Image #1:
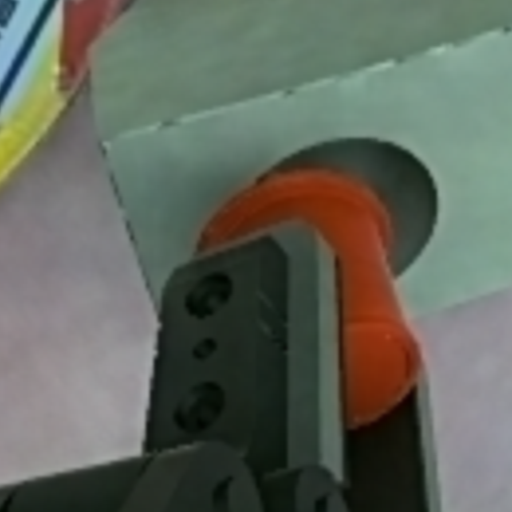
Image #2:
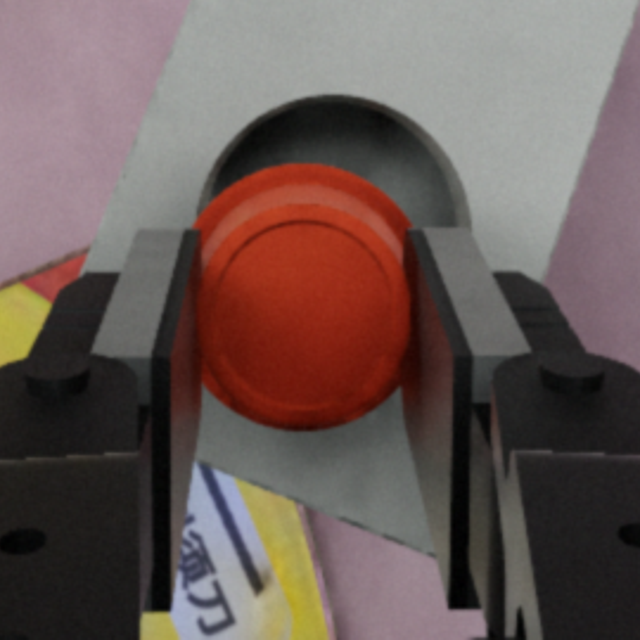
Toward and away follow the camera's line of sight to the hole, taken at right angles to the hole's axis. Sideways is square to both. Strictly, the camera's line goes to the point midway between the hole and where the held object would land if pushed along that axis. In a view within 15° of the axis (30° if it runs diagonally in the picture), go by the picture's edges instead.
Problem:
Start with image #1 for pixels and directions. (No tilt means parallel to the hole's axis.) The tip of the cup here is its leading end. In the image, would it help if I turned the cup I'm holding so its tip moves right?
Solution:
Yes
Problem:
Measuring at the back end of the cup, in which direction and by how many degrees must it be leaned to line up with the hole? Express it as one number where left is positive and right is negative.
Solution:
+2°
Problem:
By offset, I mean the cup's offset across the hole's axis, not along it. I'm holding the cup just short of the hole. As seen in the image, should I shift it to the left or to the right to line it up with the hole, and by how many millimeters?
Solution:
To the right, 7.6 mm
